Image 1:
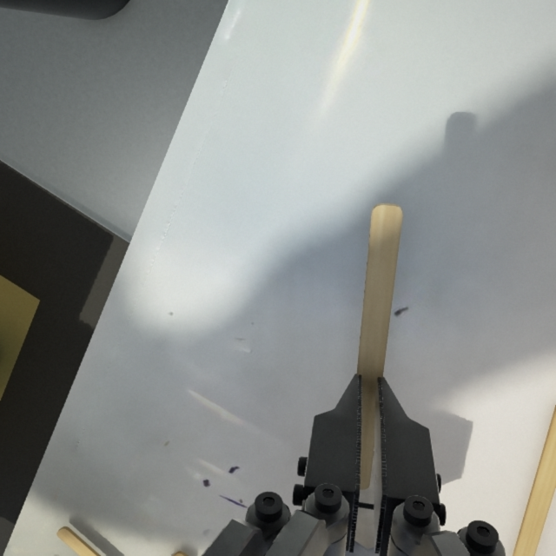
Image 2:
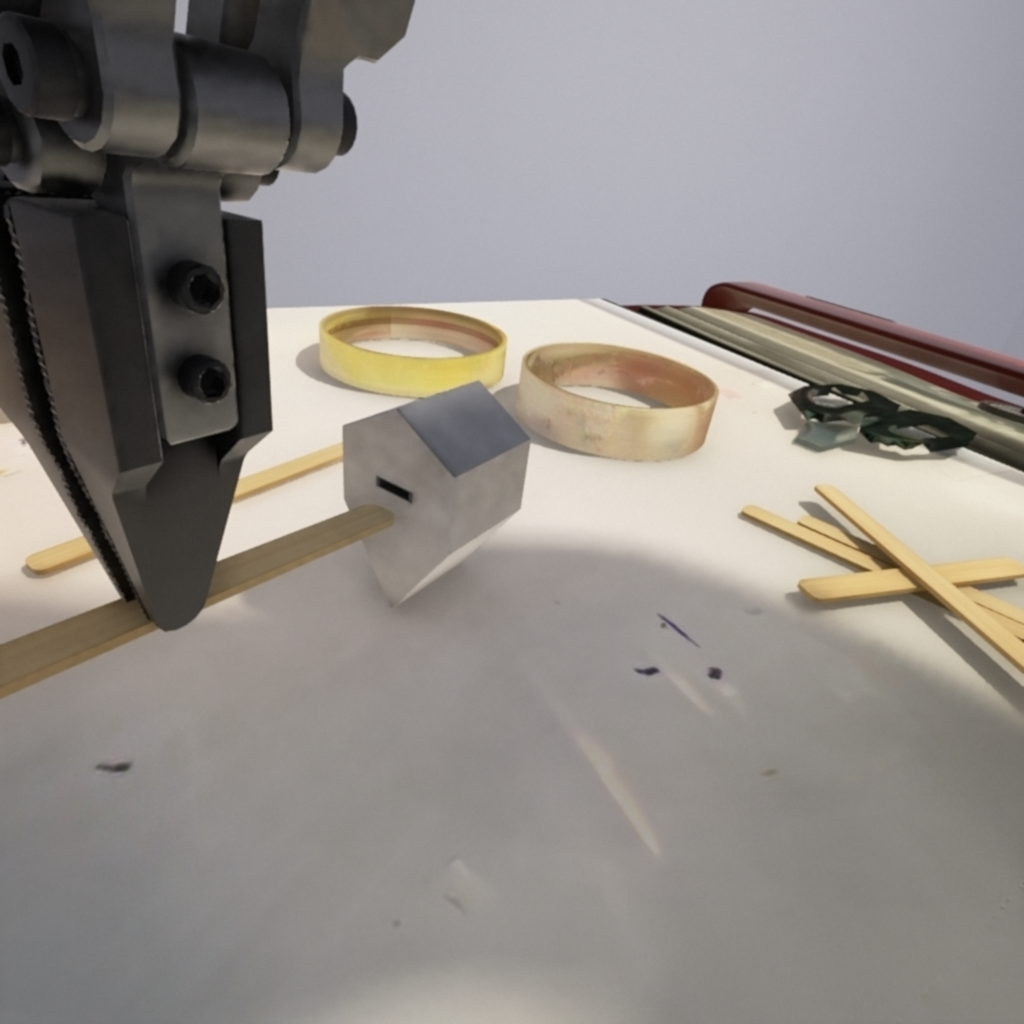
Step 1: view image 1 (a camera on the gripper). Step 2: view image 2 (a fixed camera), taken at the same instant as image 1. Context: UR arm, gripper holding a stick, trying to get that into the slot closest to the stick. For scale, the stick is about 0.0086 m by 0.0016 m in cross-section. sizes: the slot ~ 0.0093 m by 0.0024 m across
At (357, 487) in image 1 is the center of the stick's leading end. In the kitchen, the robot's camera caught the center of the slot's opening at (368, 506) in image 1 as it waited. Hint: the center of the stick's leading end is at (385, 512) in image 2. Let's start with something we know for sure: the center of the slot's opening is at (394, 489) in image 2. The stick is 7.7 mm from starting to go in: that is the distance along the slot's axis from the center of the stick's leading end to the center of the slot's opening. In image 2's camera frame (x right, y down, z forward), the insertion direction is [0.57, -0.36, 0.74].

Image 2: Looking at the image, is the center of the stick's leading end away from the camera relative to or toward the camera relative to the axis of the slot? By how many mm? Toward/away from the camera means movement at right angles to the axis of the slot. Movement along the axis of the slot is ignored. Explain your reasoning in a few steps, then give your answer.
Image 2: leading end at (385, 512), slot at (394, 489)
Image 1: leading end at (357, 487), slot at (368, 506)
Let g be the gap along the axis, d the offset away from image 2's camera, and s the offset downward in image 2
s ≈ 3.7 mm
In image 2 it looks 3.8 mm out along the axis: 0.77 g + 0.63 d - 0.01 s = 3.8
In image 1 it looks -5.0 mm across the axis (right is positive): 0.7 d - 0.71 s = -5.0
Solving: g = 7.8 mm, d = -3.4 mm
Final answer: Toward, 3.4 mm
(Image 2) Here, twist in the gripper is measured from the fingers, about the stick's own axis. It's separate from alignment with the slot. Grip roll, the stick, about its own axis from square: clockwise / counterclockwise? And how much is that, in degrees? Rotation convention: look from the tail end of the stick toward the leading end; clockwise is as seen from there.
Counterclockwise, 1°
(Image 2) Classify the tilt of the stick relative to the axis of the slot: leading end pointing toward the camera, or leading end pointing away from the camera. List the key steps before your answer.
Leading end at (385, 512)
50 mm back along its center line: (159, 605)
If it were straight, that would be at (160, 625)
The difference has a component of 7.9 px toward the camera
At about 2.27 px/mm, that's 7.9 / 2.27 = 3.5 mm
Its tail end leans asin(3.5 / 50) = 4° that way, so its leading end points away from the camera
Final answer: Away
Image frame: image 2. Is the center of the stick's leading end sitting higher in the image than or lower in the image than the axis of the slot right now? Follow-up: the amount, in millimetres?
Lower, 3.7 mm
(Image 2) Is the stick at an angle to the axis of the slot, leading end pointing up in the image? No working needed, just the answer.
No
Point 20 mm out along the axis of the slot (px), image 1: (374, 465)
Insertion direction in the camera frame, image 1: [-0.04, 0.92, 0.38]
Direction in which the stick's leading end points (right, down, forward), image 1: [-0.01, 0.89, 0.46]
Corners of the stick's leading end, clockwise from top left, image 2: (372, 502), (399, 515), (398, 521), (371, 509)
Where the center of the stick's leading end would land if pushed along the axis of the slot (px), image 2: (409, 499)
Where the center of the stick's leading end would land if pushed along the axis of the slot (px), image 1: (355, 502)
